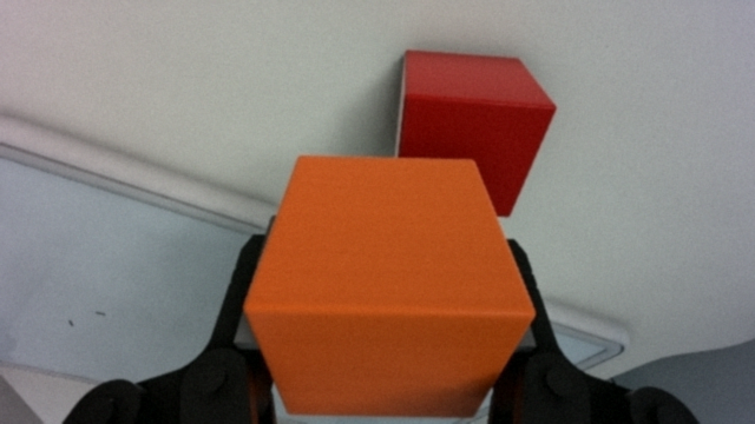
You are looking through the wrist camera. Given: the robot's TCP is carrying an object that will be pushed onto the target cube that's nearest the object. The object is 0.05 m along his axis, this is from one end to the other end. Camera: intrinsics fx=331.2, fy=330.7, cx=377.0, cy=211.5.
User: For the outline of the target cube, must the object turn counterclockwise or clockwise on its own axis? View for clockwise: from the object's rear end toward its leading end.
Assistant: clockwise
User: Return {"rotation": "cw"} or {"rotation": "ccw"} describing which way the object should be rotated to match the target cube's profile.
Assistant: {"rotation": "cw"}
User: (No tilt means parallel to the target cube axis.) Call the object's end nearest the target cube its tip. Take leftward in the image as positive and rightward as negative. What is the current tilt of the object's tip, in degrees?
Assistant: 4°
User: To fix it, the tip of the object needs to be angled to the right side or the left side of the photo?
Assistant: It needs to be angled to the right side.
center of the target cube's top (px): (464, 165)
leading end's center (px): (383, 221)
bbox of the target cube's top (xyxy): [392, 95, 559, 218]
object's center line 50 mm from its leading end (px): (384, 376)
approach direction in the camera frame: [0.07, -0.67, 0.74]
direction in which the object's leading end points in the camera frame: [0.01, -0.65, 0.76]
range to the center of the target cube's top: 12.9 cm
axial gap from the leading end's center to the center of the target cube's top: 26.5 mm
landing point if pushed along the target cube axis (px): (386, 174)
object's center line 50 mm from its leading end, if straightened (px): (370, 378)
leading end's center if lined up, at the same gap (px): (475, 212)
